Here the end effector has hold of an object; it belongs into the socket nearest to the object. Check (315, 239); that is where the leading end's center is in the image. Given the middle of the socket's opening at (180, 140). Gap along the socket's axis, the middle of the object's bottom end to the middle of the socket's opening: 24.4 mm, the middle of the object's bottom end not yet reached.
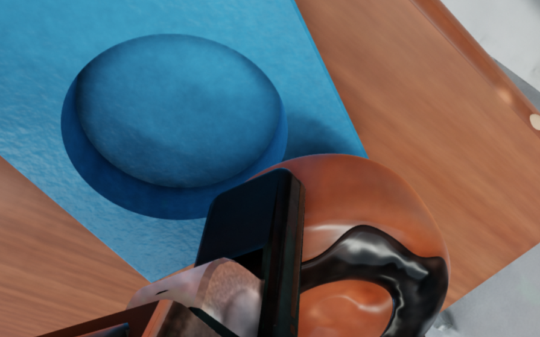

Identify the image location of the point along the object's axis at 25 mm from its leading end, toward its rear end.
(336, 317)

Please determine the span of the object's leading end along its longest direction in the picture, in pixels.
213 px

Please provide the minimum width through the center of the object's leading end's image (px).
152 px

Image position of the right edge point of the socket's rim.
(288, 127)

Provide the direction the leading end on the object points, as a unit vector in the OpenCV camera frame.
[-0.14, -0.55, 0.82]

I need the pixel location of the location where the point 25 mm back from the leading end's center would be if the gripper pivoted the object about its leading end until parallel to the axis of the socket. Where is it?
(338, 319)

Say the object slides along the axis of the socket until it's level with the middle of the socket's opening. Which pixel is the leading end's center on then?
(299, 183)

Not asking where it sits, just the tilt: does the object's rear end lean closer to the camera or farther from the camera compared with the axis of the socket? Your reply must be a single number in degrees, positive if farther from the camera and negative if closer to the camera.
-2

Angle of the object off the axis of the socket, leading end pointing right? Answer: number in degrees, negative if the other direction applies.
1

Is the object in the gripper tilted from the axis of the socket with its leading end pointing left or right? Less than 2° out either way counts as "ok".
ok

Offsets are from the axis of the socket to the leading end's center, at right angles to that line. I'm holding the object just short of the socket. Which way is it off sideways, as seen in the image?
Right.

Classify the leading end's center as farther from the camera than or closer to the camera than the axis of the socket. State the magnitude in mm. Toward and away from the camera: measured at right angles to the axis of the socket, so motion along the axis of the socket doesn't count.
Farther, 21.6 mm

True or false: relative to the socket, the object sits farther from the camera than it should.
True
